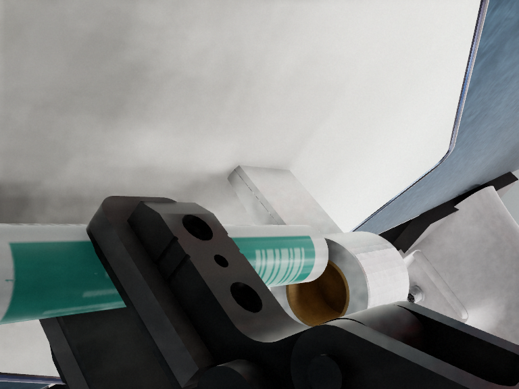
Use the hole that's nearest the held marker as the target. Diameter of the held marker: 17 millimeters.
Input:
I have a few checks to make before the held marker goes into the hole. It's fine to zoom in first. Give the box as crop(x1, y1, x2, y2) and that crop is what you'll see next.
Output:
crop(140, 139, 390, 389)
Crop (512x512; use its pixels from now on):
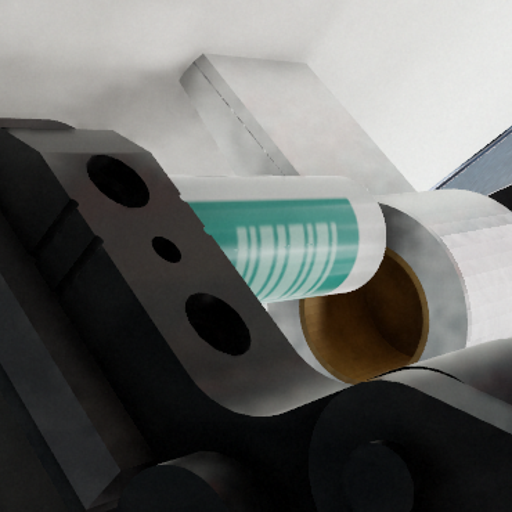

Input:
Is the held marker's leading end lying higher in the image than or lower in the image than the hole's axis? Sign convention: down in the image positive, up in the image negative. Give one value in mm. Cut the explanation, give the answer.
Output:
-12.0

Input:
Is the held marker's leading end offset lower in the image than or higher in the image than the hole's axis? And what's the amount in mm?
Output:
Higher, 12.0 mm

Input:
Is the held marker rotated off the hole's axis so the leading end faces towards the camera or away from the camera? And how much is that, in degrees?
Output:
Towards, 3.0 degrees

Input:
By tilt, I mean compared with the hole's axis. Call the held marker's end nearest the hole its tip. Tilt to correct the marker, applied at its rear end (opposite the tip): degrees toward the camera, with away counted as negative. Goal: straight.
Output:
3.0°

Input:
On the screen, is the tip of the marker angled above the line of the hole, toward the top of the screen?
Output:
No

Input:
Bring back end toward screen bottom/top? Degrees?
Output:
Toward screen bottom, 2.7°
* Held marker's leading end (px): [337, 234]
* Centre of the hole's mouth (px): [361, 313]
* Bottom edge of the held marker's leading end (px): [348, 291]
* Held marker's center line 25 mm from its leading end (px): [230, 241]
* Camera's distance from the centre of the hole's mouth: 17.2 cm
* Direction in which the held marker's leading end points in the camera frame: [0.62, 0.05, 0.79]
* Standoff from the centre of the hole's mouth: 3.4 mm
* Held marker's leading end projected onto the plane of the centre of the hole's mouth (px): [349, 232]
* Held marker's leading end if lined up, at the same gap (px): [350, 316]
